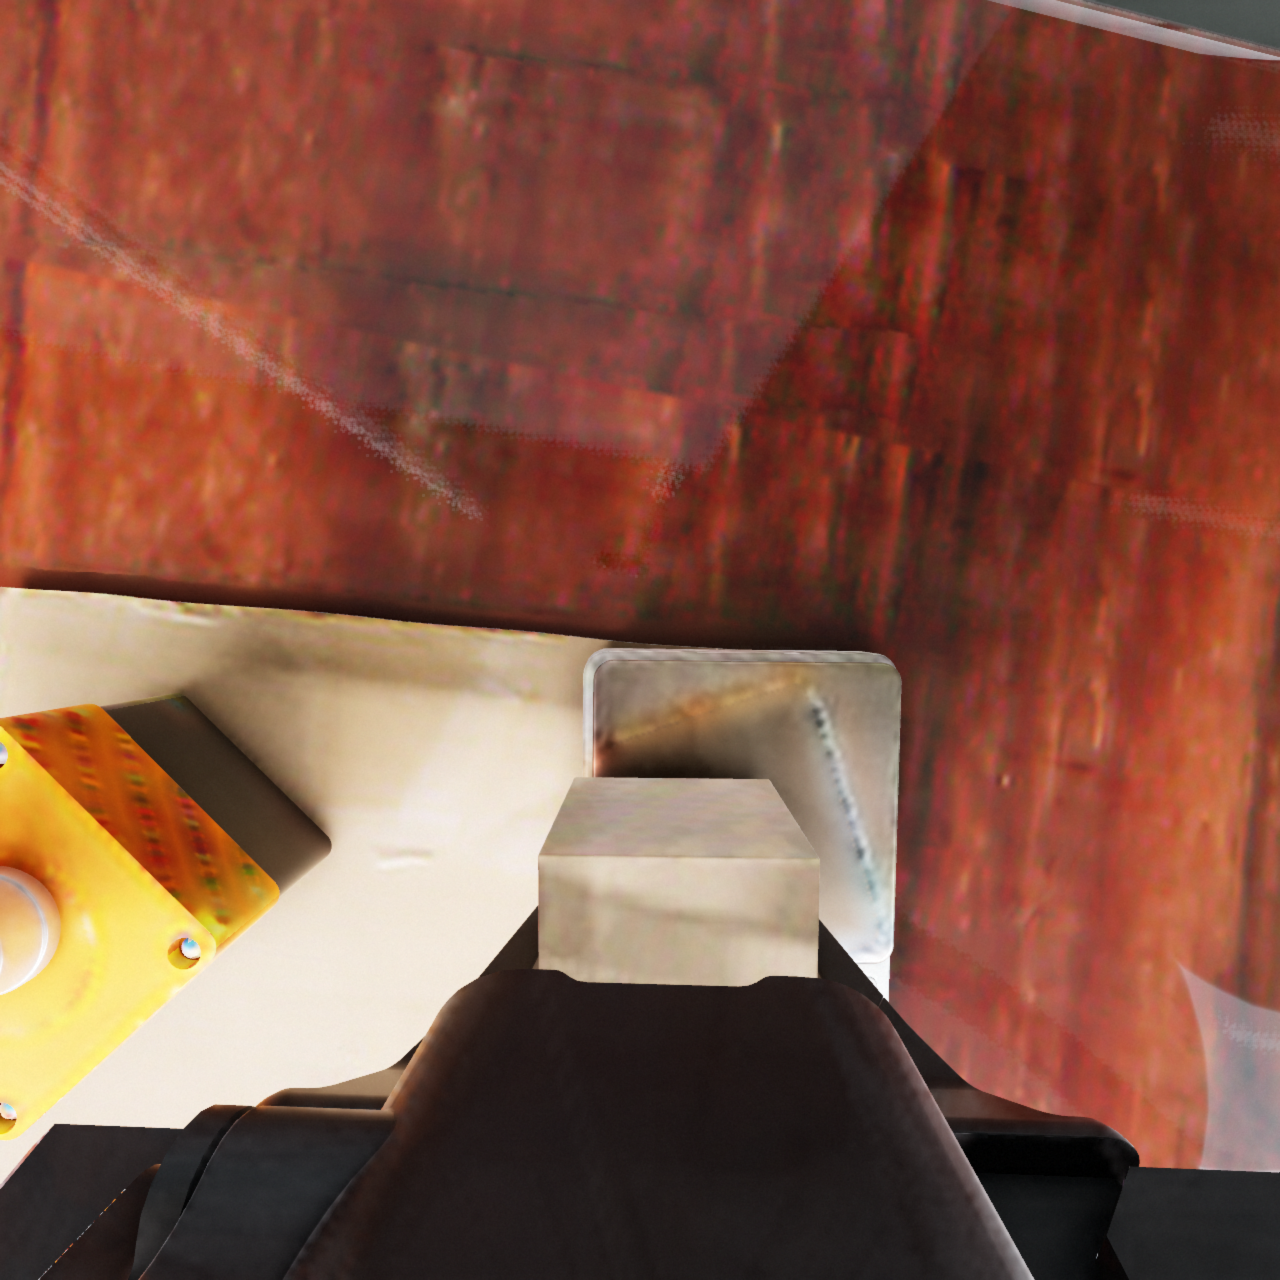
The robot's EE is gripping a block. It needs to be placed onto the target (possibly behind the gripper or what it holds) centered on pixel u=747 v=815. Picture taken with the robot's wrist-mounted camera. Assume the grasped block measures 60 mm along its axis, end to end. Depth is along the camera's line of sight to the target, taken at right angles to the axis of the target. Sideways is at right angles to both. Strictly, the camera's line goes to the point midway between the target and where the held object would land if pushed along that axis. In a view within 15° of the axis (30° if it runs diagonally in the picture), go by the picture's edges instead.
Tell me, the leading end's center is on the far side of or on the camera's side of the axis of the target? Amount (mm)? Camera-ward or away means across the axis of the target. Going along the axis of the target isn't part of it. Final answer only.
far side, 2 mm

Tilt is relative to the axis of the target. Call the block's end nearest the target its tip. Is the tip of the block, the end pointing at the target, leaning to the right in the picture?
Yes

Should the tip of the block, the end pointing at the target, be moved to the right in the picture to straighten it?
No

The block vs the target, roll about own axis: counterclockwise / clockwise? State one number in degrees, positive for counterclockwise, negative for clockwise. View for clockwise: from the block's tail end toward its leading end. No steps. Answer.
1

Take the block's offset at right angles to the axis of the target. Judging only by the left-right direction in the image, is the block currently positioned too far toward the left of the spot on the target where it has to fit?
Yes

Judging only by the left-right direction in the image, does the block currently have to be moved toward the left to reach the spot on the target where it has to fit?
No

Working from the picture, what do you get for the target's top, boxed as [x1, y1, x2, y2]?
[589, 659, 904, 970]

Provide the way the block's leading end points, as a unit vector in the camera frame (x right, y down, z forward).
[0.03, -0.06, 1.00]

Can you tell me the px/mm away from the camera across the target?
3.0

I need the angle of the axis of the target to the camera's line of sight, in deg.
21°

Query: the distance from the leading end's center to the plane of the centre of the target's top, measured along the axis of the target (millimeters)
10 mm

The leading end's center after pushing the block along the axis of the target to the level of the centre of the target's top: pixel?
(667, 860)
